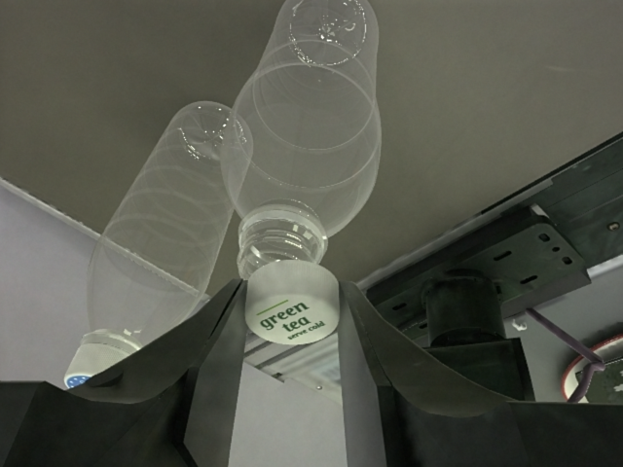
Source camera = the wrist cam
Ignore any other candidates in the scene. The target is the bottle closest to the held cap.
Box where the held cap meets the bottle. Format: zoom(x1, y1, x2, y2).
zoom(190, 160, 380, 350)
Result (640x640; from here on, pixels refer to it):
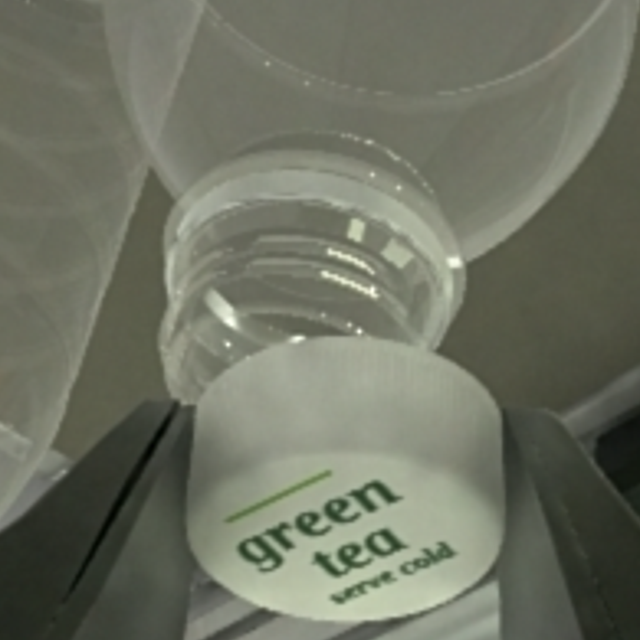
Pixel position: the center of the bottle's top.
x=287, y=389
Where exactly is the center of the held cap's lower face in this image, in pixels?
x=348, y=436
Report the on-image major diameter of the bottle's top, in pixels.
250
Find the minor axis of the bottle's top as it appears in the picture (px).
156
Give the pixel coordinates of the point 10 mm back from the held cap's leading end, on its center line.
x=345, y=521
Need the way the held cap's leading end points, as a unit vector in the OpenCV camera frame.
[0.00, -0.72, 0.70]
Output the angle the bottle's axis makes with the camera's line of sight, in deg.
51
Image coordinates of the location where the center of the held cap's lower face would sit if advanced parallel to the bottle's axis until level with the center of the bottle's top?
x=352, y=411
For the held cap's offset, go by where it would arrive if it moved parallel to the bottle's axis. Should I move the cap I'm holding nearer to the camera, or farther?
I should move it nearer.
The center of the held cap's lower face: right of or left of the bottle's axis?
right
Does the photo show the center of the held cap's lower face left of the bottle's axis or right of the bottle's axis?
right
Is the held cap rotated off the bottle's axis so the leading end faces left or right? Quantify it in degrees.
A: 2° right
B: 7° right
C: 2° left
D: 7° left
D
